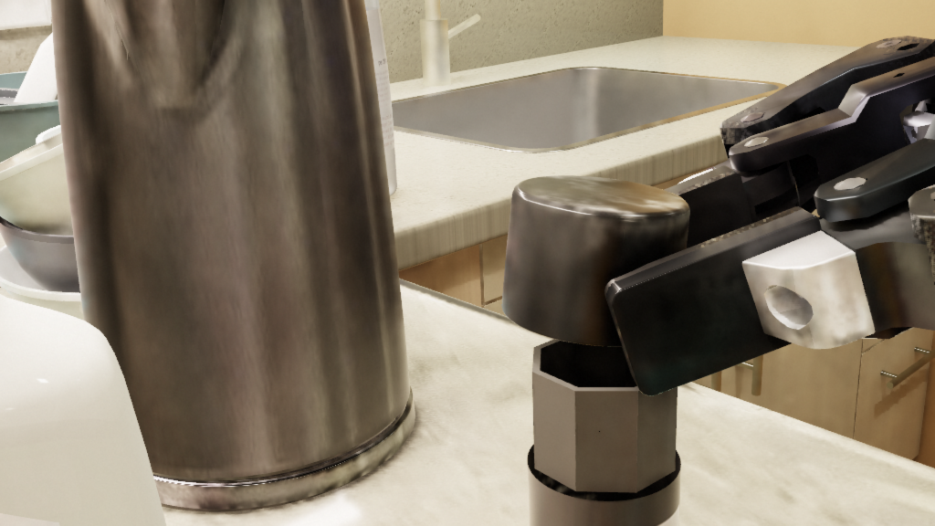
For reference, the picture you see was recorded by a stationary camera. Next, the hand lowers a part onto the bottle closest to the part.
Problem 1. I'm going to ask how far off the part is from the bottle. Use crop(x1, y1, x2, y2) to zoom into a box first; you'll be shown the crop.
crop(410, 150, 690, 430)
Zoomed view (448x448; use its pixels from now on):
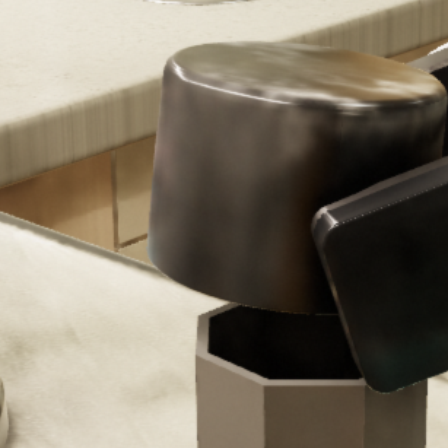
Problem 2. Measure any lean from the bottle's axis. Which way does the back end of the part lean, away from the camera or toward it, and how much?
Away from the camera, 3 degrees.
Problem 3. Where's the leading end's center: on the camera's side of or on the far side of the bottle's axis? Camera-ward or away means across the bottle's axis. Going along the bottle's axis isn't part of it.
Far side
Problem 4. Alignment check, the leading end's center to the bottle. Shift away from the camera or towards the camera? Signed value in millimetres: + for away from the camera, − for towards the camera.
-6.1
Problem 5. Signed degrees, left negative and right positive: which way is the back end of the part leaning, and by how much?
+7°
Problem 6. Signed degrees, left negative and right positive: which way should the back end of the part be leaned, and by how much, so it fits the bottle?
-7°
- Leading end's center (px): (284, 265)
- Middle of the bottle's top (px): (309, 334)
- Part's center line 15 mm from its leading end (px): (299, 146)
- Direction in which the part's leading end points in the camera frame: [-0.08, 0.95, 0.29]
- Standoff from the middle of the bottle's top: 6.3 mm
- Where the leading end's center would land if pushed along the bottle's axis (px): (284, 312)
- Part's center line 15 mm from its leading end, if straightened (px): (284, 147)
